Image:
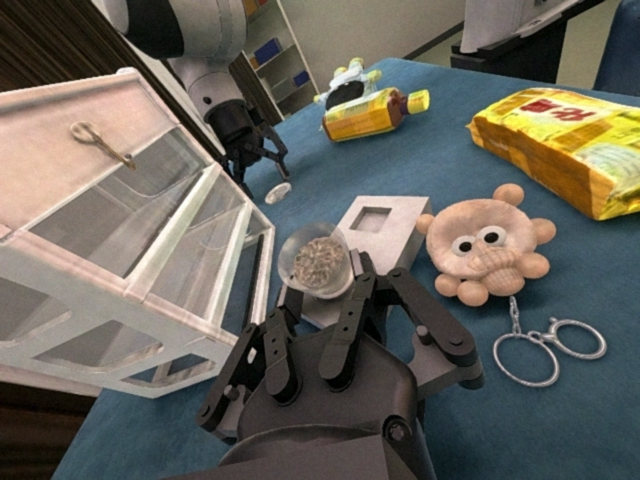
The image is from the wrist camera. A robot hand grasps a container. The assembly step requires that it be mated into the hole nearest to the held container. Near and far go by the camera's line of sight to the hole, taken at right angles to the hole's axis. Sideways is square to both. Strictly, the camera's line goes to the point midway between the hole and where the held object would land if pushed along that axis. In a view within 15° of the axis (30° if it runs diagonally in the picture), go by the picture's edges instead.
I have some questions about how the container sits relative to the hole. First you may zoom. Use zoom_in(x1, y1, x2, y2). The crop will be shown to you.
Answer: zoom_in(270, 230, 370, 330)
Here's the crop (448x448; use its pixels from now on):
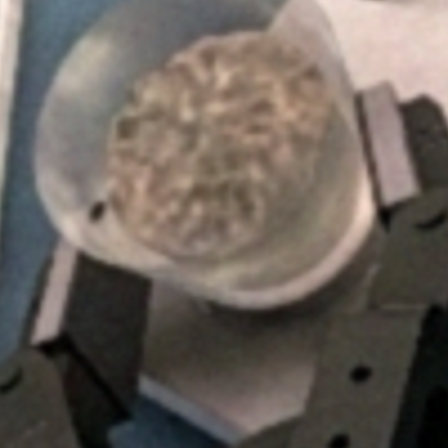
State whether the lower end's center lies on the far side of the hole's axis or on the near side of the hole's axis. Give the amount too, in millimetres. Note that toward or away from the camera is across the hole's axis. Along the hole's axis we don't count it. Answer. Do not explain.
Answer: Near side, 0.1 mm
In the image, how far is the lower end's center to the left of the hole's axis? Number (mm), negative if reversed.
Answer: 0.1
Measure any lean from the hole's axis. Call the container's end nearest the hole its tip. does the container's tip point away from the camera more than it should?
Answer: yes
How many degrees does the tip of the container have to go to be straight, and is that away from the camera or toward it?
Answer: 9°, toward the camera
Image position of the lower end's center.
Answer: (269, 195)
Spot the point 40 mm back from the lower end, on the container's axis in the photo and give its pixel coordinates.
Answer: (178, 102)
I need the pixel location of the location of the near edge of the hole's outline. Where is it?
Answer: (347, 294)
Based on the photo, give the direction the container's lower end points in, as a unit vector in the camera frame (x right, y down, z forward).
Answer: [0.43, 0.52, 0.74]
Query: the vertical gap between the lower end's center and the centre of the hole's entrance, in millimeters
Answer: 7.3 mm
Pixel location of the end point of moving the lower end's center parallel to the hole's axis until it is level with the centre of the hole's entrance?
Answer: (284, 214)
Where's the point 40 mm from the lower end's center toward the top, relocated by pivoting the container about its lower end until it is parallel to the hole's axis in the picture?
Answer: (174, 73)
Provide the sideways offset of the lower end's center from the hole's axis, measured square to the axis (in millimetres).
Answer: 0.2 mm
